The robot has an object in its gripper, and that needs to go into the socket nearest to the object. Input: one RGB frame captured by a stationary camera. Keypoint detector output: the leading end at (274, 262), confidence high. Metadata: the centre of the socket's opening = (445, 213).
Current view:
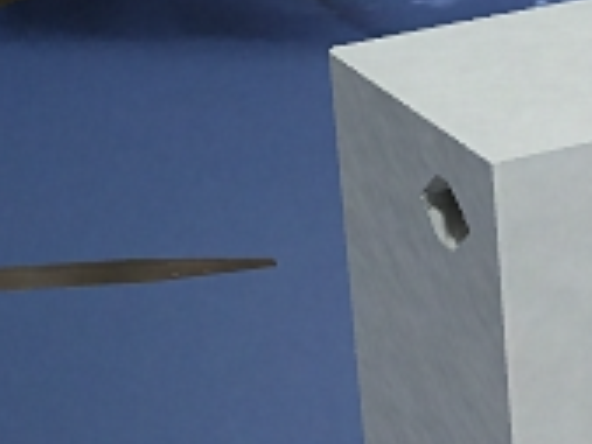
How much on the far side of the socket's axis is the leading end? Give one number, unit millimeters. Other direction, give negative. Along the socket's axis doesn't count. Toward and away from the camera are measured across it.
-7.2
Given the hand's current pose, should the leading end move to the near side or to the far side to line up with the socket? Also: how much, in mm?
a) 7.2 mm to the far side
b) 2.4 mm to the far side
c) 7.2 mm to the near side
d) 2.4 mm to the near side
a
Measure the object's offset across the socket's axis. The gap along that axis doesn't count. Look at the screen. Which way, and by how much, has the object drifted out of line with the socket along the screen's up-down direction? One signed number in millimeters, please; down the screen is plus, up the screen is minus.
+0.9 mm
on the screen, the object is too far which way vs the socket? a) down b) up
a
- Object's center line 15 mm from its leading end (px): (77, 274)
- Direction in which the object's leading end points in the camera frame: [0.89, -0.08, 0.45]
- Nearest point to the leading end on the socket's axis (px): (242, 257)
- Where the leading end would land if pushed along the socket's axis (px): (480, 216)
